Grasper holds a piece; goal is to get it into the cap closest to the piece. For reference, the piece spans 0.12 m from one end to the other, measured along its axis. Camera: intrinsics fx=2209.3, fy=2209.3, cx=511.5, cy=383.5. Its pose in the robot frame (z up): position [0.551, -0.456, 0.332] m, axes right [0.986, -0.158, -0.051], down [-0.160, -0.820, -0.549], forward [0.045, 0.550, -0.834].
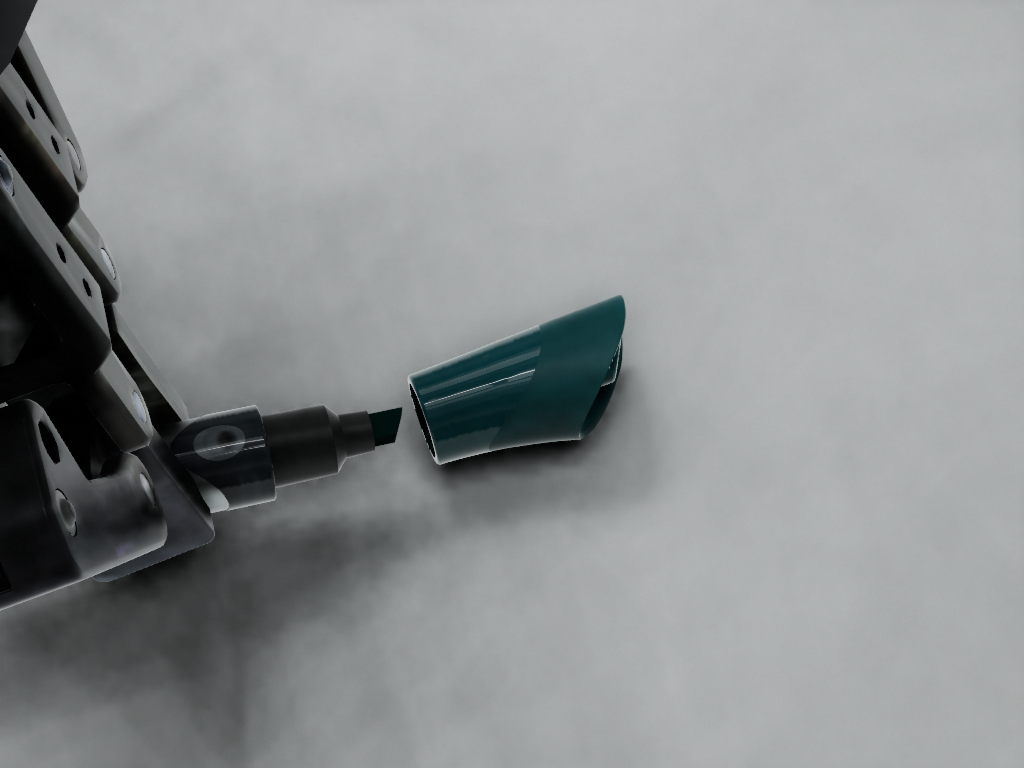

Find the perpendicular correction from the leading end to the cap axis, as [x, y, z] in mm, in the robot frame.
[-0.1, 1.4, -4.5]
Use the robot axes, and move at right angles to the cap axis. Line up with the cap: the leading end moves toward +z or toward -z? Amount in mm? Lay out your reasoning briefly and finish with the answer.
Move toward the bottom of the picture ≈ 1.2 mm, along [0.17, -0.83, -0.54]
Move away from the viewer ≈ 4.6 mm, along [-0.08, 0.53, -0.84]
z: 1.2 × -0.54 + 4.6 × -0.84 = -4.5 mm
Final answer: -z, 4.5 mm
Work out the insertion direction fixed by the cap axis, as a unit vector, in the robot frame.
[0.98, 0.18, 0.02]
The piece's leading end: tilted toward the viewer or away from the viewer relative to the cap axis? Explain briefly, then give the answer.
If it were straight, the piece would be seen about 86° from end-on
It's seen about 82° from end-on
Its back end leans 86 - 82 = 4° toward the viewer, so its leading end points away from the viewer
Final answer: Away
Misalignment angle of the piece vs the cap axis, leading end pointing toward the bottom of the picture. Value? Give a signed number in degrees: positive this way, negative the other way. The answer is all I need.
7
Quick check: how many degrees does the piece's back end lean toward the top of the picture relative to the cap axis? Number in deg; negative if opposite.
7
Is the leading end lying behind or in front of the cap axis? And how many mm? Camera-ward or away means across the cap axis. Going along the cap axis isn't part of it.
In front, 4.6 mm
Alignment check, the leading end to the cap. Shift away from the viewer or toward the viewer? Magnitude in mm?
Away, 4.6 mm
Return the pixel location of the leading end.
(404, 419)
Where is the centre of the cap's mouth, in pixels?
(422, 420)
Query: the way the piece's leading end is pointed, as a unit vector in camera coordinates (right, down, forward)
[0.96, -0.20, 0.19]
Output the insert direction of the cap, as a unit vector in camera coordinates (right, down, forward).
[0.94, -0.32, 0.12]
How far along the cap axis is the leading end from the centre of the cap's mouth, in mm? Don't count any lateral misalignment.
3.3 mm
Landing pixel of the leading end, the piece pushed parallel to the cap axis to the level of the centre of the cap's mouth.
(422, 413)
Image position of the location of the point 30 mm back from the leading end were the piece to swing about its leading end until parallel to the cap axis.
(236, 476)
